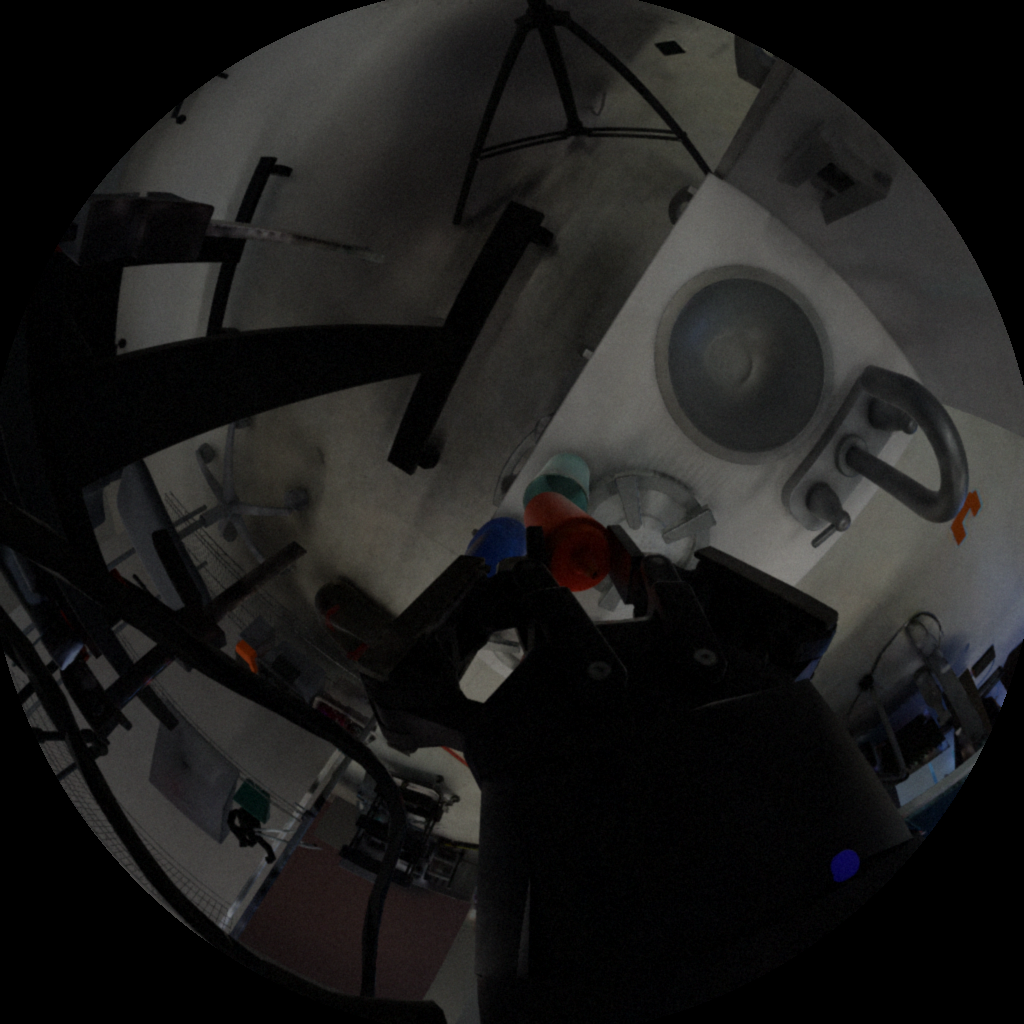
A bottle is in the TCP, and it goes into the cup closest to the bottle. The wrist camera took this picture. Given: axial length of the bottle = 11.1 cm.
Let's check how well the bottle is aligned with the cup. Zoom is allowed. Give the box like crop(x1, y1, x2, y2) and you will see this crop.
crop(370, 370, 640, 640)
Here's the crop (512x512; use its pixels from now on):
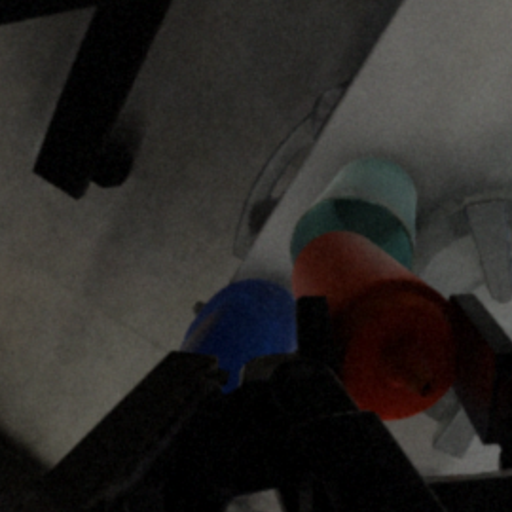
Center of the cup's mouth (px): (351, 255)
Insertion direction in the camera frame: [0.26, -0.42, 0.87]
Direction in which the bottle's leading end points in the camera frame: [-0.06, -0.19, 0.98]
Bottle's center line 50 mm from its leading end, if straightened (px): (309, 353)
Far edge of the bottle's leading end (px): (325, 323)
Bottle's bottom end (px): (339, 278)
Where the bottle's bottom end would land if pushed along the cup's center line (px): (347, 259)
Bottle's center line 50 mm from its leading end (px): (366, 315)
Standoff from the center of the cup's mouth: 16.3 mm
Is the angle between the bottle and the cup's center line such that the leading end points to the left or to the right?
Left
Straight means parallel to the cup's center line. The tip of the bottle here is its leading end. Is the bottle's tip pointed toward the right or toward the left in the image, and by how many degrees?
Toward the left, 13°
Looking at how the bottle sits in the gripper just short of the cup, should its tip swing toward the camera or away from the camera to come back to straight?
Its tip should swing 20° toward the camera.
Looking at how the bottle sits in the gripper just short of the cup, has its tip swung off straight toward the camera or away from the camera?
Its tip has swung 20° away from the camera.
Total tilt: 23°
